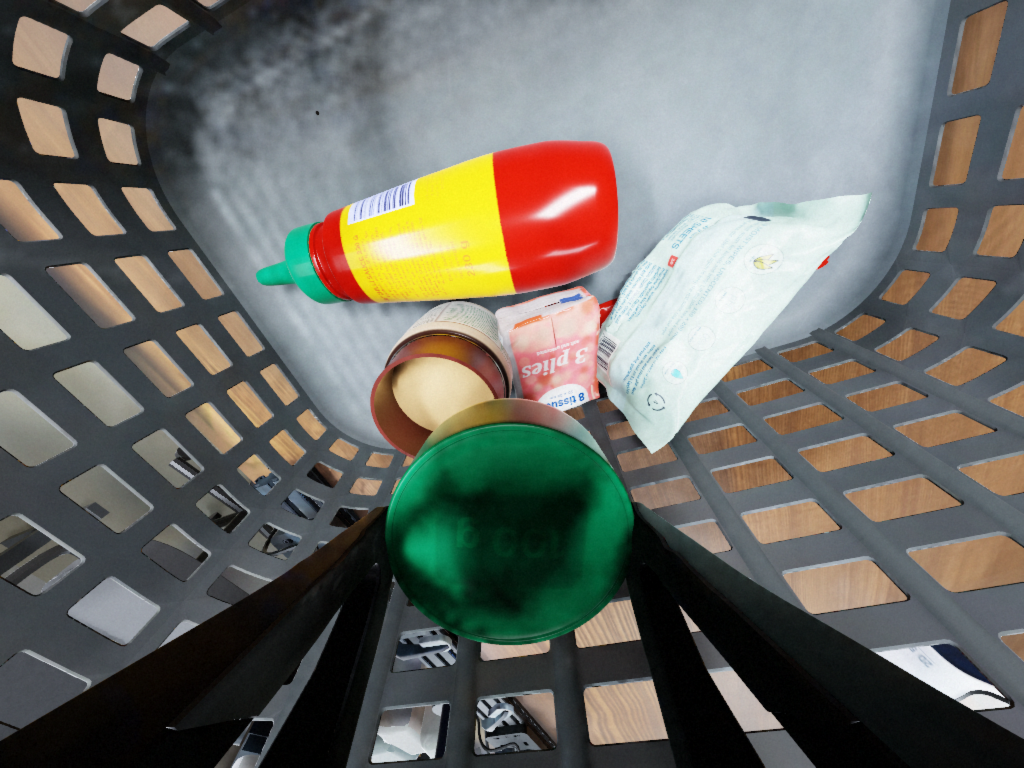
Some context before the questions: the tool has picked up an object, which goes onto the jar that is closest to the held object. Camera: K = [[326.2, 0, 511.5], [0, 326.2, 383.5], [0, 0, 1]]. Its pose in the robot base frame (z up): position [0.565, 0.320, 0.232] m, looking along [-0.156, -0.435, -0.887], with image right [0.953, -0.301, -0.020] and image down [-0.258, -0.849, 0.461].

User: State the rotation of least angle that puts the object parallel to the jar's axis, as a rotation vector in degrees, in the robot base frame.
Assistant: [15, -6, 0]

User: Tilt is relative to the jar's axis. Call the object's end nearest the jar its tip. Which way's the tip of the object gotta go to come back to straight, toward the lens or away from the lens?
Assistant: Toward

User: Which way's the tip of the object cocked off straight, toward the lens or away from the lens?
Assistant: Away

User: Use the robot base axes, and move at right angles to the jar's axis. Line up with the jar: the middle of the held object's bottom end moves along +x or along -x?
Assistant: -x

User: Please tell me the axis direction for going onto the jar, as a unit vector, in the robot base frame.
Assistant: [0.00, 0.00, -1.00]

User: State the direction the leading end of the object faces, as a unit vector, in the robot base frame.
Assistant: [-0.10, -0.26, -0.96]

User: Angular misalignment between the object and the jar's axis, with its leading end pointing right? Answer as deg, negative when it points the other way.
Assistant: 2
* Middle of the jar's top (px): [436, 414]
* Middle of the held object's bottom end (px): [510, 495]
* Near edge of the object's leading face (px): [535, 400]
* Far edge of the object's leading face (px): [488, 578]
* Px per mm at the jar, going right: 2.3
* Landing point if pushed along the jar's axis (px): [512, 422]
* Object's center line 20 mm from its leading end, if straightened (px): [508, 549]
